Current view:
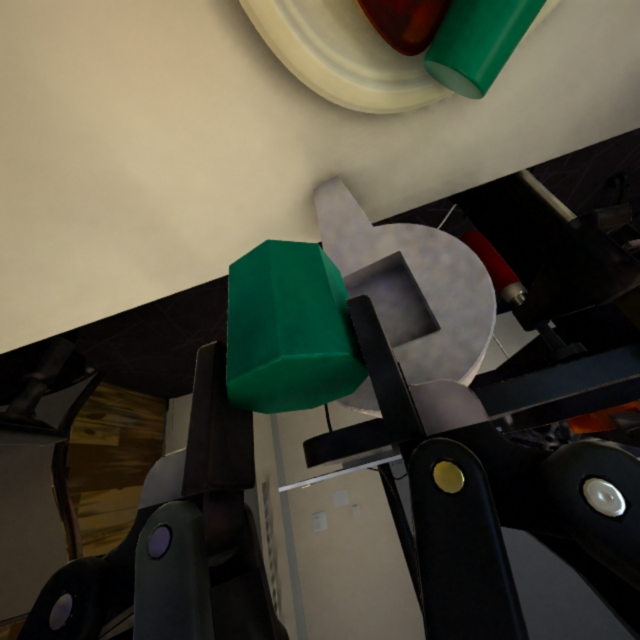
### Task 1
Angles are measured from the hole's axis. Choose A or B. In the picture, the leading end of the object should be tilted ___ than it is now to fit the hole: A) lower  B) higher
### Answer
B
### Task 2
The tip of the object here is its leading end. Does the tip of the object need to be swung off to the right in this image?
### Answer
No.
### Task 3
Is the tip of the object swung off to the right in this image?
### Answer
Yes.
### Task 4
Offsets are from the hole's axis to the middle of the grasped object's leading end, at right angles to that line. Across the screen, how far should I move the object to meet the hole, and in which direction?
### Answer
18 mm to the right
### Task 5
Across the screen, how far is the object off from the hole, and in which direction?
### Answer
18 mm to the left
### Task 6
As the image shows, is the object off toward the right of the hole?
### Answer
No
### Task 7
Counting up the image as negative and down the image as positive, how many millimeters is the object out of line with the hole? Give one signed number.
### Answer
+23 mm
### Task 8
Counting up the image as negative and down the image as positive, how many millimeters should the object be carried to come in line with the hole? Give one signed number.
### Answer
-23 mm
